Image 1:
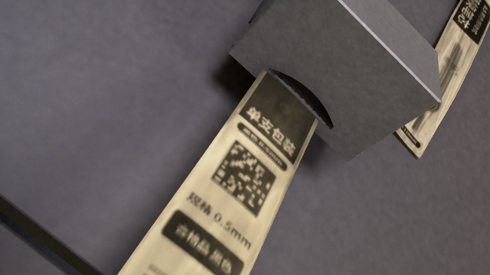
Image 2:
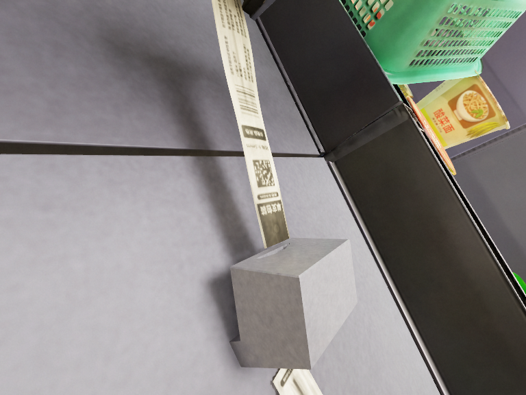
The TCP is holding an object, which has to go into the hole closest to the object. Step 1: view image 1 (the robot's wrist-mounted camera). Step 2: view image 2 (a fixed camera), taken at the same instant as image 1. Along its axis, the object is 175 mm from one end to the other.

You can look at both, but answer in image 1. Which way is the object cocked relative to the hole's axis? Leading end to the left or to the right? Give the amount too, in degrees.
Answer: right, 3 degrees

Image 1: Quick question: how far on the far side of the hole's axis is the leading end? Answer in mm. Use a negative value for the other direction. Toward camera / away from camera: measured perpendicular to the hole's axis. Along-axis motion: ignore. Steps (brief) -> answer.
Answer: Image 1: leading end at [292, 94], hole at [305, 95]
Image 2: leading end at [279, 242], hole at [277, 250]
Let g be the gap along the axis, d the offset away from image 1's camera, and s the offset to the right in image 1
s ≈ -4.2 mm
In image 1 it looks 1.3 mm out along the axis: 0.52 g + 0.85 d + 0.02 s = 1.3
In image 2 it looks 4.2 mm out along the axis: 0.97 g + 0.06 d - 0.25 s = 4.2
Solving: g = 3.3 mm, d = -0.4 mm
So: -0.4

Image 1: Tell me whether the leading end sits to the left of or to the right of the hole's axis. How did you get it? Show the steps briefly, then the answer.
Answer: Leading end at [292, 94], hole at [305, 95]
Gap along the axis ≈ 3.3 mm
Pushed straight in, it lands at [294, 90]
Its miss has a component of 12.1 px to the left
Scale that way ≈ 2.91 px/mm
Offset = 12.1 / 2.91 = 4.2 mm
So: left

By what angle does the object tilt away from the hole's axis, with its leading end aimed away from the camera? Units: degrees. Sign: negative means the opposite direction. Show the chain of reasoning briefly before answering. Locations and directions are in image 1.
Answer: If it were straight, the object would be seen about 32° from end-on
It's seen about 37° from end-on
Its rear end leans 37 - 32 = 5° further from the camera, so its leading end points nearer to the camera
So: -5
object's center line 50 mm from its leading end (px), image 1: [234, 196]
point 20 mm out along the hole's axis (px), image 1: [292, 127]
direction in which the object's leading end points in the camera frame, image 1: [0.37, -0.60, 0.71]
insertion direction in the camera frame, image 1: [0.30, -0.56, 0.77]
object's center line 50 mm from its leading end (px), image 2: [261, 160]
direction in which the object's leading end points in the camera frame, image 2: [0.20, 0.98, -0.04]
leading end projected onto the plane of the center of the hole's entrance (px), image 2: [279, 248]
